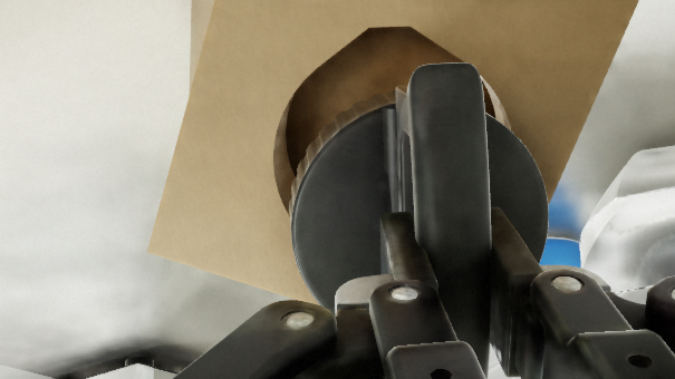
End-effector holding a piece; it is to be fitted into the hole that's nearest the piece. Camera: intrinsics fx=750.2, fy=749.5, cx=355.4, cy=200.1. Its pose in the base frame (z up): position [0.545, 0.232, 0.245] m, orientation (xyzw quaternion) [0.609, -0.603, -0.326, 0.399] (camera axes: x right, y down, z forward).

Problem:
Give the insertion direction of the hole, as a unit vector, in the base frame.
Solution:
[-0.69, -0.12, -0.71]
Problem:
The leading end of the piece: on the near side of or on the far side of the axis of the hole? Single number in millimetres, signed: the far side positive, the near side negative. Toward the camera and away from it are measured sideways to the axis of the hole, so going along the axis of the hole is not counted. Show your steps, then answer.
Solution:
Leading end at [409, 208], hole at [392, 162]
Gap along the axis ≈ 11.9 mm
Pushed straight in, it lands at [407, 195]
Its miss has a component of 35.1 px to the far side
Scale that way ≈ 3.19 px/mm
Offset = 35.1 / 3.19 = 11.0 mm
So: 11.0
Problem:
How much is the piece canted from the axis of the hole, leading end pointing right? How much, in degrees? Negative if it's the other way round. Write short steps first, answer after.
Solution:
Leading end at [409, 208]
50 mm back along its center line: [444, 269]
If it were straight, that would be at [420, 278]
The difference has a component of 25.7 px right
At about 4.48 px/mm, that's 25.7 / 4.48 = 5.7 mm
Its rear end leans asin(5.7 / 50) = 7° that way, so its leading end points left
So: -7
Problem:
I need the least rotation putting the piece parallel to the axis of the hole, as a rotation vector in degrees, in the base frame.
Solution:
[-4, -2, 5]
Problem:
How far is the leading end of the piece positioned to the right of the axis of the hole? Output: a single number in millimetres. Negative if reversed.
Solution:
3.3
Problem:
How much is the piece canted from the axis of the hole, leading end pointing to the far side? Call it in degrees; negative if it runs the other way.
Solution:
2
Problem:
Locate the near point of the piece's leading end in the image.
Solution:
[394, 89]
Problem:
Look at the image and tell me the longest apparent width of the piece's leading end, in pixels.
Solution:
241 px
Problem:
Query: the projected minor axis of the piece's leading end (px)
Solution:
227 px
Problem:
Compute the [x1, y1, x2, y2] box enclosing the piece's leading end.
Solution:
[289, 87, 526, 318]
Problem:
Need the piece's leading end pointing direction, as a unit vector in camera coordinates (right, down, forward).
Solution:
[-0.09, -0.26, 0.96]
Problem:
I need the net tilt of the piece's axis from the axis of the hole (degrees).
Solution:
7°
